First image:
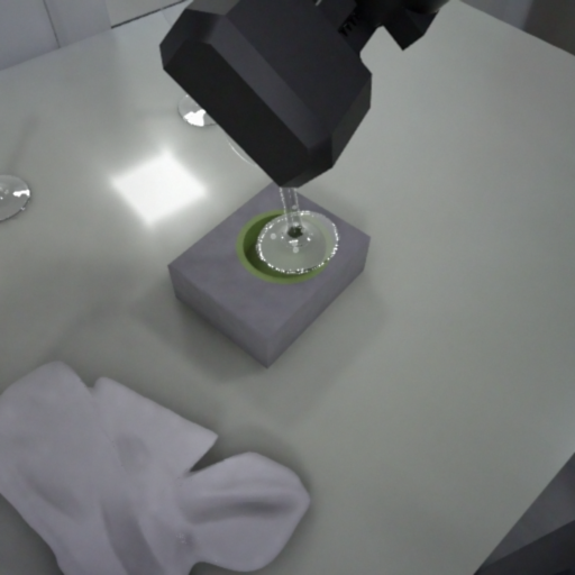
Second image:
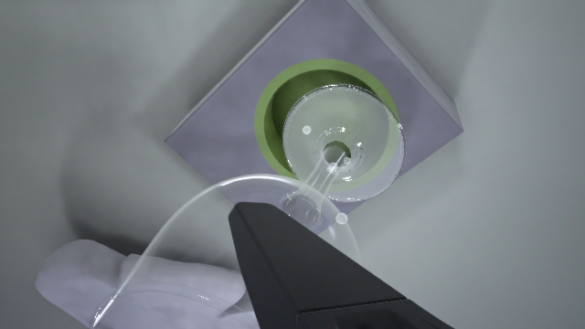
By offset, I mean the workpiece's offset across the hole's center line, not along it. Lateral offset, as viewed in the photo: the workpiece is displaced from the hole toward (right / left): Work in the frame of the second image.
Right
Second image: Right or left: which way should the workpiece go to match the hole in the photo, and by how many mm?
Left, 9.0 mm
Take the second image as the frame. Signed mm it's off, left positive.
-9.0 mm
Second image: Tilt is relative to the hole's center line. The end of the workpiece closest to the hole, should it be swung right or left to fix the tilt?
It should be swung left.
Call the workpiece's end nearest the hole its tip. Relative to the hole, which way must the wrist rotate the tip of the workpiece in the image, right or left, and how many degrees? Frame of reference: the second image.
Left, 9 degrees
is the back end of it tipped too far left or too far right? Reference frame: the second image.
left
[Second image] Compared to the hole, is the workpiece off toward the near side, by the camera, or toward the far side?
Toward the far side, 2.8 mm.
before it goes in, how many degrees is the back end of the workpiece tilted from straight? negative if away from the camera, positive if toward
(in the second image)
+3°
